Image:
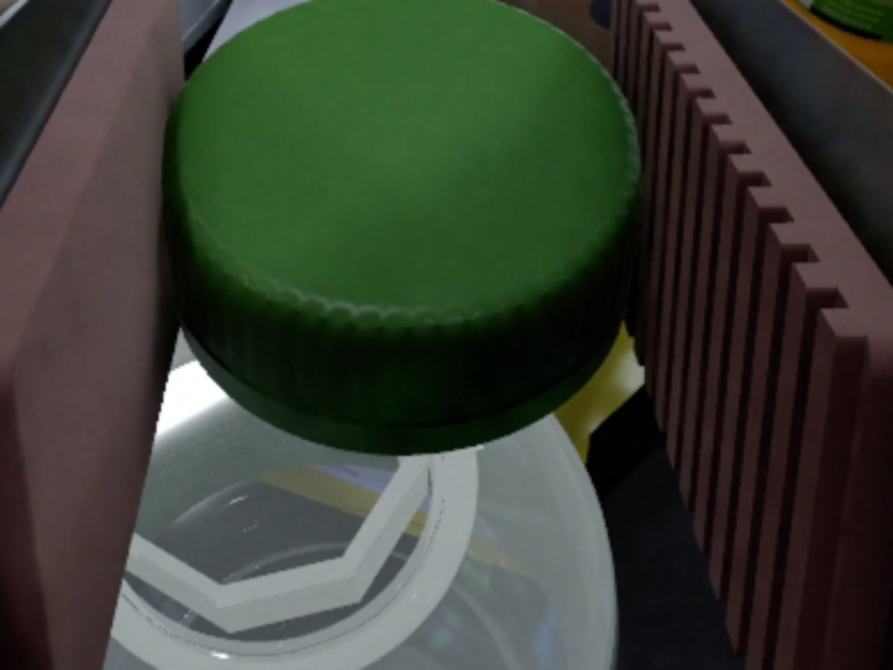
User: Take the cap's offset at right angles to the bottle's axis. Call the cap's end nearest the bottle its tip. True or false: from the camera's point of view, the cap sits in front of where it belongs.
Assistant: False
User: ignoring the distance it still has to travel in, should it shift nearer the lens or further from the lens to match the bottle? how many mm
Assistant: nearer the lens, 6.9 mm
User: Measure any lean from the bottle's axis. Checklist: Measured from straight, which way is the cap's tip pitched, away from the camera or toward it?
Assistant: The tip is pitched 17° toward the camera.
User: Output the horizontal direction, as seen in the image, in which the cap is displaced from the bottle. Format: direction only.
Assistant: right
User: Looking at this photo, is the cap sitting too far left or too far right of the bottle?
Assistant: It's sitting too far right.
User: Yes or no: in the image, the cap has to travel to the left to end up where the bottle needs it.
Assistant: Yes
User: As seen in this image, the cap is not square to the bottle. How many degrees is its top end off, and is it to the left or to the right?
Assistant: 3 degrees, to the right
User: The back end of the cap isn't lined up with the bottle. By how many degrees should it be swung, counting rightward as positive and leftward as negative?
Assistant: -3°
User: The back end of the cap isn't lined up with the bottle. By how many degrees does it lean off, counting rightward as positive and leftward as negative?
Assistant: +3°
